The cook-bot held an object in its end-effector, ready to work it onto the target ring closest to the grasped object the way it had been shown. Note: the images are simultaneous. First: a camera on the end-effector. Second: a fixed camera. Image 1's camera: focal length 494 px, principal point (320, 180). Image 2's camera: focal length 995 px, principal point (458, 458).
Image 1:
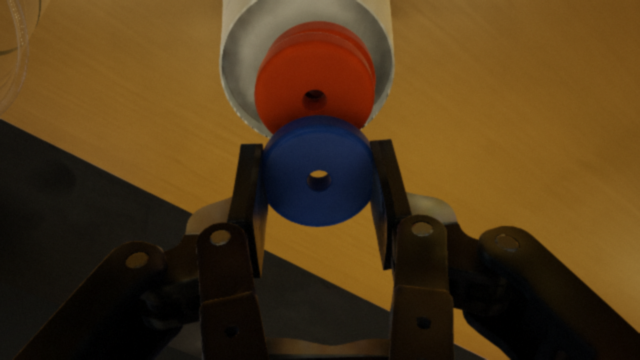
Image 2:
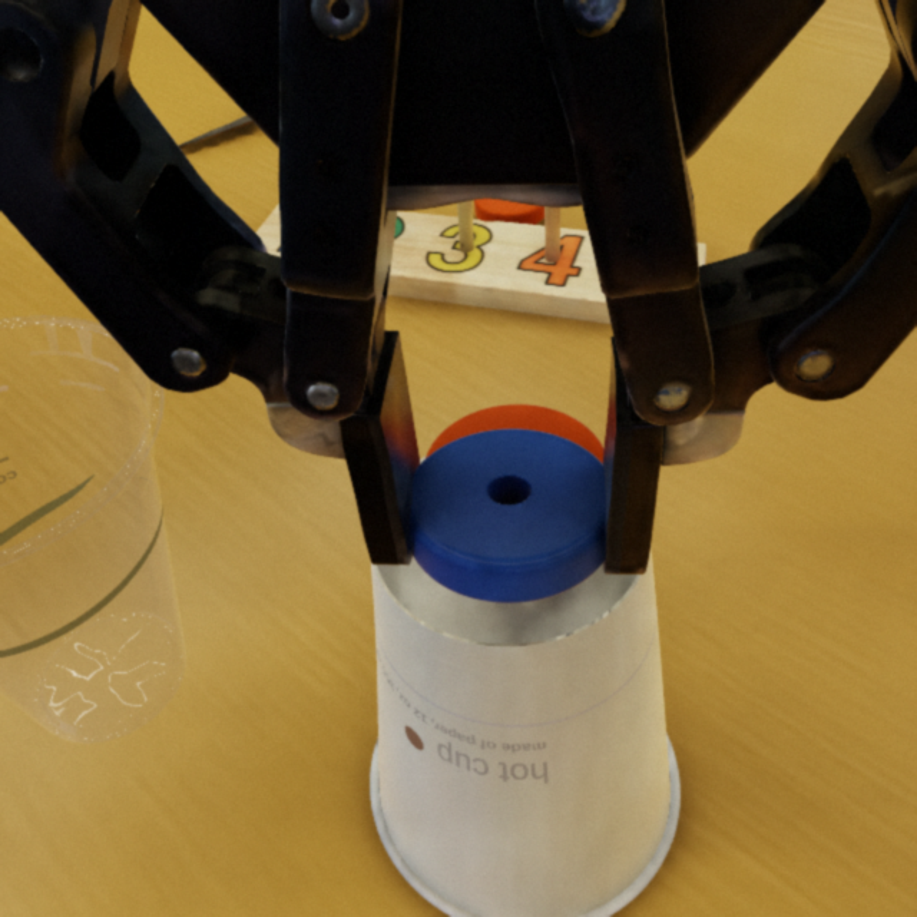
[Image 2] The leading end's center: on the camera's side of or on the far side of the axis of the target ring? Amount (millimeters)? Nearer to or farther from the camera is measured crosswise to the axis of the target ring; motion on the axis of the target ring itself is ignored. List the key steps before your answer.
Image 2: leading end at (510, 530), target ring at (514, 462)
Image 1: leading end at (318, 165), target ring at (314, 101)
Let g be the gap along the axis, d the offset away from image 2's camera, and s the offset to the right in image 2
s ≈ -1.5 mm
In image 2 it looks -12.3 mm out along the axis: 0.7 g + 0.71 d = -12.3
In image 1 it looks 20.8 mm out along the axis: 0.48 g - 0.87 d - 0.07 s = 20.8
Solving: g = 4.2 mm, d = -21.5 mm
Answer: Camera's side, 21.5 mm
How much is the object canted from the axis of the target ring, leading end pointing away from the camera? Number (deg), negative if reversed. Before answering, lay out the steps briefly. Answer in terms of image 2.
Leading end at (510, 530)
10 mm back along its center line: (509, 489)
If it were straight, that would be at (508, 493)
The difference has a component of 4.3 px away from the camera
At about 4.18 px/mm, that's 4.3 / 4.18 = 1.0 mm
Its tail end leans asin(1.0 / 10) = 6° that way, so its leading end points towards the camera
Answer: -6
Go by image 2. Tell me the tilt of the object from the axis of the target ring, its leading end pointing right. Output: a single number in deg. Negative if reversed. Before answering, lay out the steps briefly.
Leading end at (510, 530)
10 mm back along its center line: (509, 489)
If it were straight, that would be at (508, 493)
The difference has a component of 0.9 px right
At about 5.73 px/mm, that's 0.9 / 5.73 = 0.2 mm
Its tail end leans asin(0.2 / 10) = 1° that way, so its leading end points left
Answer: -1
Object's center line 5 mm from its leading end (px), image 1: (318, 173)
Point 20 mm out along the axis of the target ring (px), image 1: (316, 136)
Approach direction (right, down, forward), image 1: [-0.03, -0.61, 0.79]
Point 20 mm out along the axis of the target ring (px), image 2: (511, 386)
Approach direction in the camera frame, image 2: [0.07, 0.71, 0.70]
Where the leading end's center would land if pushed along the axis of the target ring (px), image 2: (511, 545)
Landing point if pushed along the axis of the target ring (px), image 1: (317, 158)
